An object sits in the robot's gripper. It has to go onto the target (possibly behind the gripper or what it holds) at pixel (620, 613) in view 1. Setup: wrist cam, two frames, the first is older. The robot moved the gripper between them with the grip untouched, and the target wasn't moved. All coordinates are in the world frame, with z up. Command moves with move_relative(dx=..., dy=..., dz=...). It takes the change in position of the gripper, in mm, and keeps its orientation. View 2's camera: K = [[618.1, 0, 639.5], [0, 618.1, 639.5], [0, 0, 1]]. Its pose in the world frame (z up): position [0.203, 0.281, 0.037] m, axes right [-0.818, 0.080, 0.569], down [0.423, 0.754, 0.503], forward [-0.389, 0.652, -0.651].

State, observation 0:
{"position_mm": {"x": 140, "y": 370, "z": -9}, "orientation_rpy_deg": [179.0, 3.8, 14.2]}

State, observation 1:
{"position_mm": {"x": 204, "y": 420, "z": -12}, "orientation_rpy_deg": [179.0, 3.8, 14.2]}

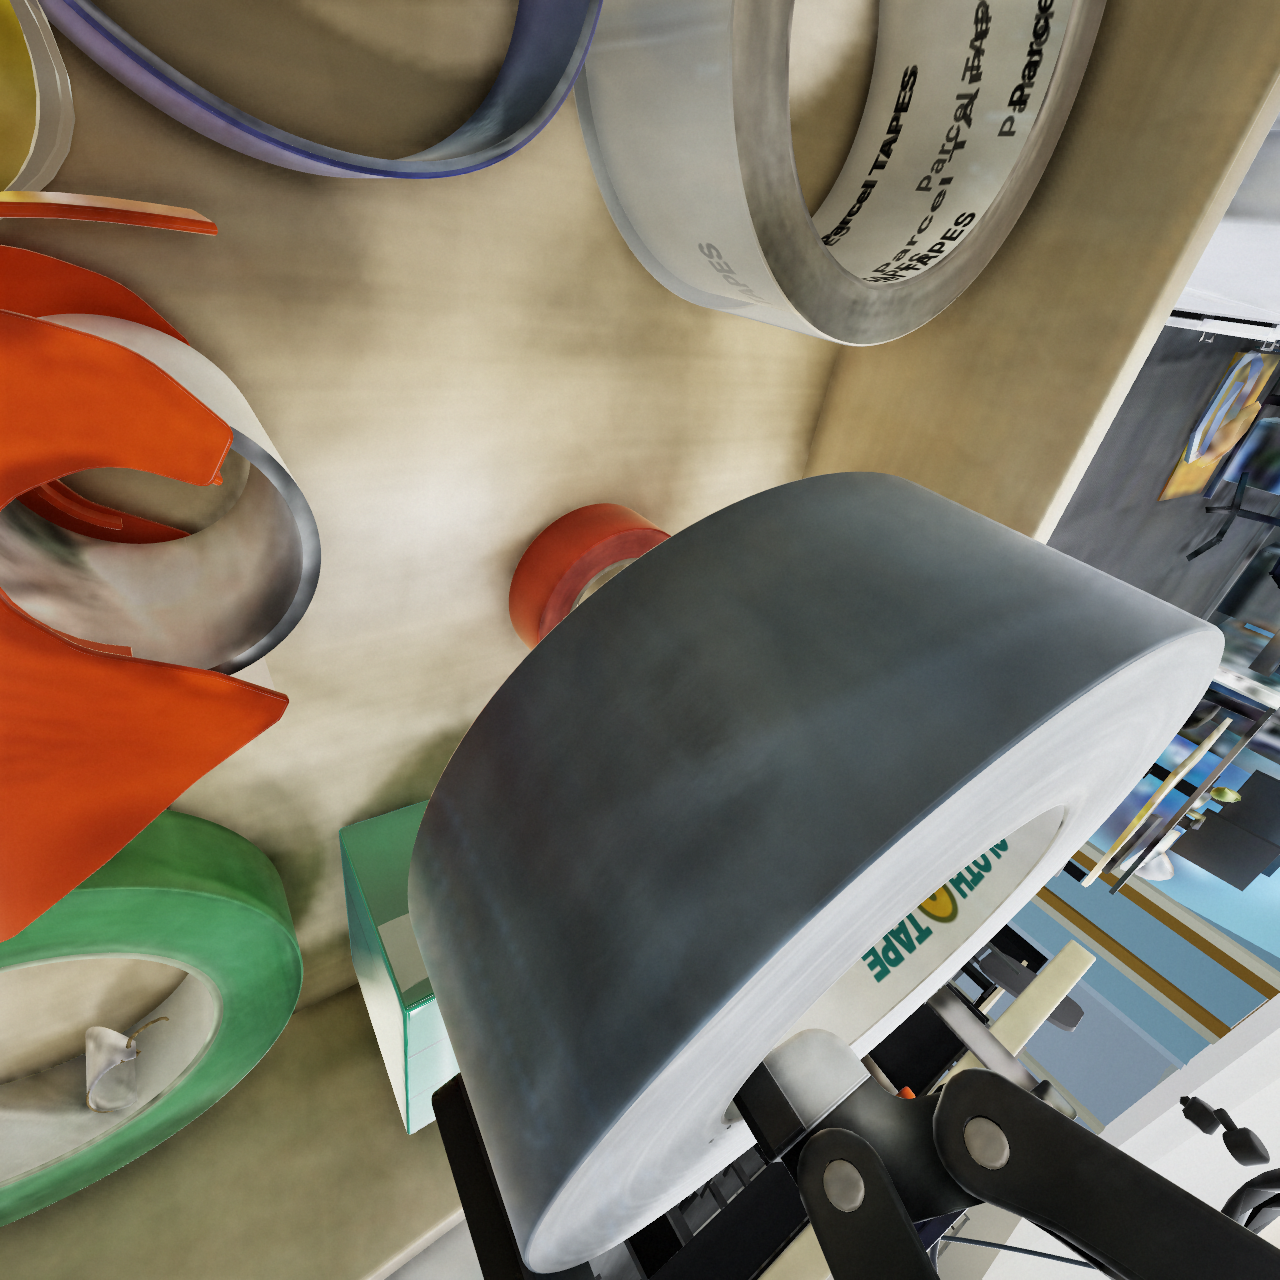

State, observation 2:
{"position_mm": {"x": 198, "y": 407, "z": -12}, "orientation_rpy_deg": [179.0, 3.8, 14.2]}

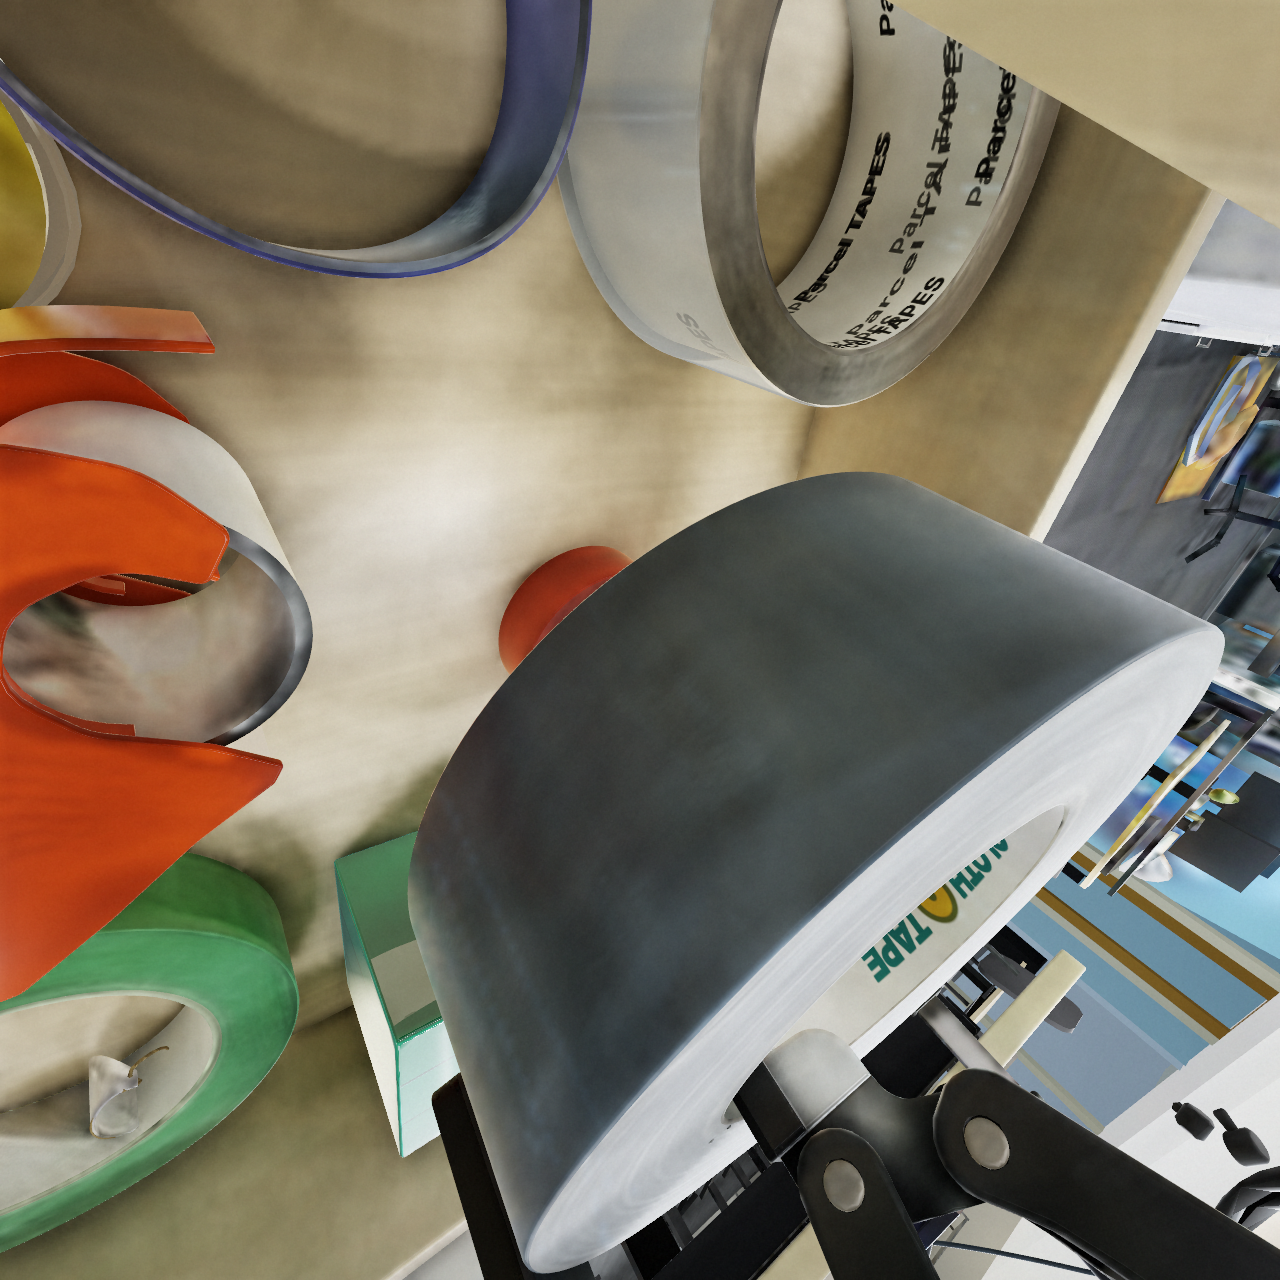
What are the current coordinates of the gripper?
{"x": 198, "y": 407, "z": -12}
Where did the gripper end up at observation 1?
{"x": 204, "y": 420, "z": -12}
